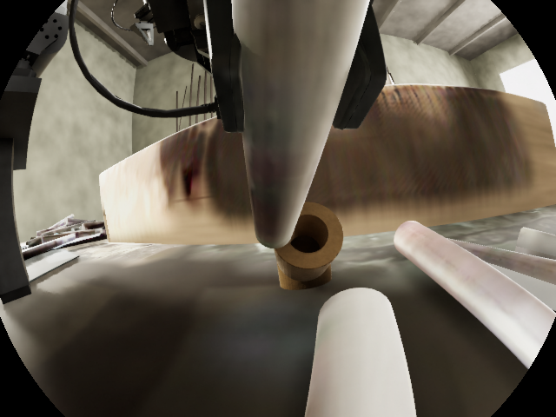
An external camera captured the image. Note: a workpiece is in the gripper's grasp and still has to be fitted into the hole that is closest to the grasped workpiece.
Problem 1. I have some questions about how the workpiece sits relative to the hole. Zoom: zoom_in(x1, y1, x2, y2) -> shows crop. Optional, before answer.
zoom_in(140, 90, 340, 290)
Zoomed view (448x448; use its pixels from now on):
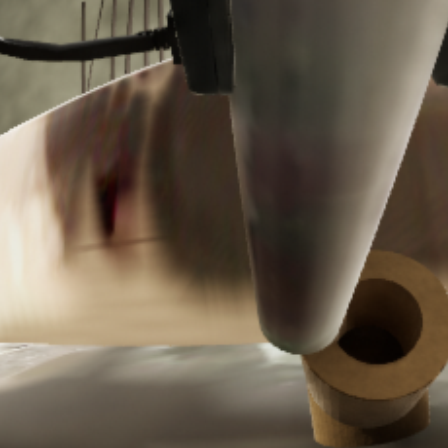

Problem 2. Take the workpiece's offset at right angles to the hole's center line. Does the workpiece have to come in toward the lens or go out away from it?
out

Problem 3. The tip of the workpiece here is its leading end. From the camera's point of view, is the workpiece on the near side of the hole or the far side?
The near side.

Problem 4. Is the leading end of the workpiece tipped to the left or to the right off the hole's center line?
left

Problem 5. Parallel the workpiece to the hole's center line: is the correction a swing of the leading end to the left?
no

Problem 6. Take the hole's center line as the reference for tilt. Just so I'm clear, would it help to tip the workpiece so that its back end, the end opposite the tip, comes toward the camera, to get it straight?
Yes
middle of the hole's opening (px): [377, 319]
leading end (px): [299, 318]
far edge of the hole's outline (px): [376, 278]
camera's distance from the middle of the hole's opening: 8.5 cm
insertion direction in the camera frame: [0.05, 0.48, 0.87]
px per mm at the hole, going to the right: 5.4
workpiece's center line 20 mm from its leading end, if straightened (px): [287, 256]
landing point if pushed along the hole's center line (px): [303, 339]
